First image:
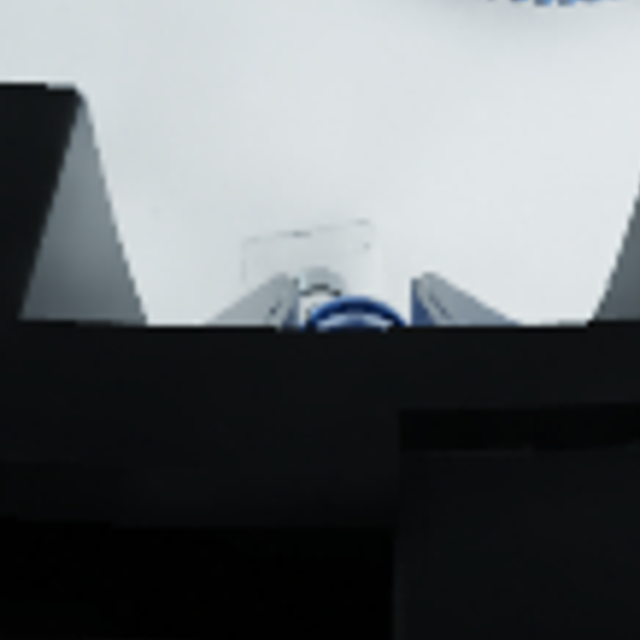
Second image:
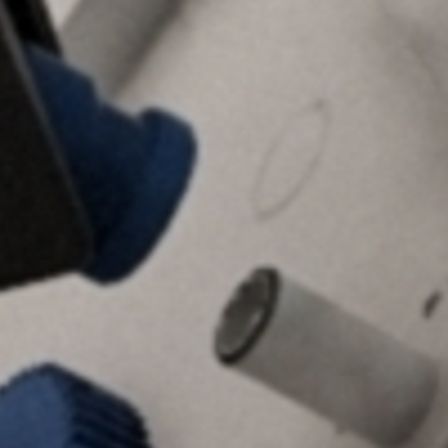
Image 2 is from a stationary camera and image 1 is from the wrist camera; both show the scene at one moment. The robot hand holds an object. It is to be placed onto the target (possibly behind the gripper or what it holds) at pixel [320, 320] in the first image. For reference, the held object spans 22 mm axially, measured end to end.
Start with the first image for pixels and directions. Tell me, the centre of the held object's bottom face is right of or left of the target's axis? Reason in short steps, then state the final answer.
Leading end at [355, 355], target at [320, 320]
Gap along the axis ≈ 10.1 mm
Pushed straight on, it lands at [352, 338]
Its miss has a component of 32.3 px right
Scale that way ≈ 8.47 px/mm
Offset = 32.3 / 8.47 = 3.8 mm
=> right
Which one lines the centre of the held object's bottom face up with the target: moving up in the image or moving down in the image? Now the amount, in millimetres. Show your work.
Leading end at [355, 355], target at [320, 320]
Gap along the axis ≈ 10.1 mm
Pushed straight on, it lands at [352, 338]
Its miss has a component of 17.8 px down in the image
Scale that way ≈ 8.12 px/mm
Offset = 17.8 / 8.12 = 2.2 mm
=> 2.2 mm up
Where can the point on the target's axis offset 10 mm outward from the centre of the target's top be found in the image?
[321, 336]
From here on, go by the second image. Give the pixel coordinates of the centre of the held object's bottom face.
[148, 205]
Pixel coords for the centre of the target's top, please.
[242, 312]
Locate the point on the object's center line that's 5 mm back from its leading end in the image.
[93, 176]
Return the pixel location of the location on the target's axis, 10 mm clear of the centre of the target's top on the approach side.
[133, 252]
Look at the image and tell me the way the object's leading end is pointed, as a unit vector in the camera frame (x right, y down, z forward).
[0.86, 0.47, 0.21]
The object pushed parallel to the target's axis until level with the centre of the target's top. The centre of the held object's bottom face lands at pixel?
[256, 265]
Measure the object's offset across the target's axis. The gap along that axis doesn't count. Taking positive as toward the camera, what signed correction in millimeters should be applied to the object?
+2.3 mm
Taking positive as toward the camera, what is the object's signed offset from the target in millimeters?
-2.3 mm
